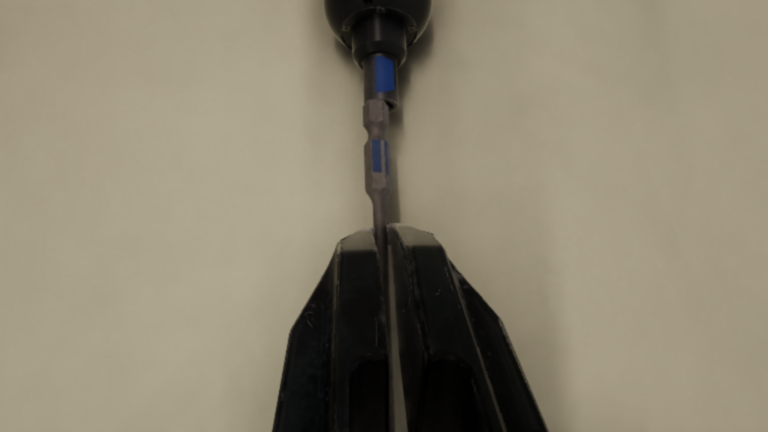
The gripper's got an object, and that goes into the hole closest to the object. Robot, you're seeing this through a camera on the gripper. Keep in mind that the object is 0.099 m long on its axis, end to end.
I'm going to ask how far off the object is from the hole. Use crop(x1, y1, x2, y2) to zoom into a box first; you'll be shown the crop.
crop(300, 40, 470, 210)
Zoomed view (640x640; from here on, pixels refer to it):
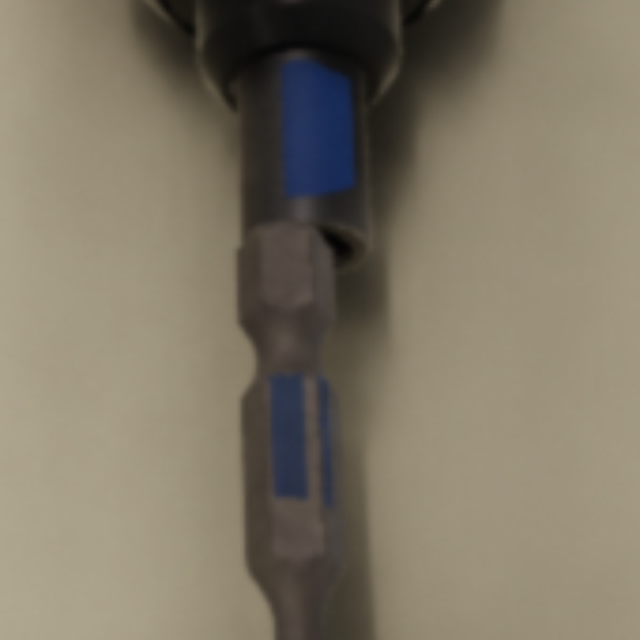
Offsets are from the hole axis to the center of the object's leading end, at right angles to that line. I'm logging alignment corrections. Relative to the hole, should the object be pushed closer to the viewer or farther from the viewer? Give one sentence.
It should be pushed farther from the viewer.
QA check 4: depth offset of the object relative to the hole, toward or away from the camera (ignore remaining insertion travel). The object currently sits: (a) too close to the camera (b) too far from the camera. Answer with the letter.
a
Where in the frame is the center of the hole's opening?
[307, 252]
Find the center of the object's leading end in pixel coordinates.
[283, 238]
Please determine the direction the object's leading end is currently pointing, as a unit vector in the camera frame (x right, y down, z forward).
[-0.04, -0.97, 0.25]
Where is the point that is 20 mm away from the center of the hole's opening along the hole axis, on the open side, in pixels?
[316, 494]
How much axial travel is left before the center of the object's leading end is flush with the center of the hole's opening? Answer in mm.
3.0 mm
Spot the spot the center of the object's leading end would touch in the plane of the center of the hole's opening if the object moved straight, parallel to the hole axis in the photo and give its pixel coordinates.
[282, 200]
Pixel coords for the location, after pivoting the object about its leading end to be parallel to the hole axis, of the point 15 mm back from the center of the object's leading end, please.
[290, 432]
